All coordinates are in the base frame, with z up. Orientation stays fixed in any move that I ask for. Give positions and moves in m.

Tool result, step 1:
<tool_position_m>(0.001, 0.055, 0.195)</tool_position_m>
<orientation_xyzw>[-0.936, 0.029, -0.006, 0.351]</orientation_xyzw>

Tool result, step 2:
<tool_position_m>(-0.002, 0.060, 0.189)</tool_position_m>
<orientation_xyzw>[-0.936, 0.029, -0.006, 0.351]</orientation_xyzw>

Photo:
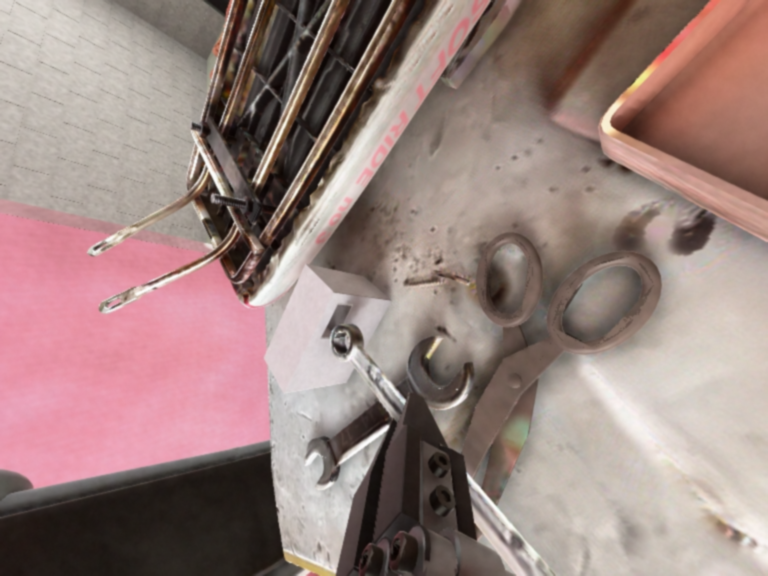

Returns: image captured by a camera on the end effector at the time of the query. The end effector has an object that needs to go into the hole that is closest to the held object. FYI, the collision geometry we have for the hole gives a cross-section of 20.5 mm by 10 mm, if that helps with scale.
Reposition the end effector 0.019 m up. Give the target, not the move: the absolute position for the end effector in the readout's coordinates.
(-0.002, 0.060, 0.208)
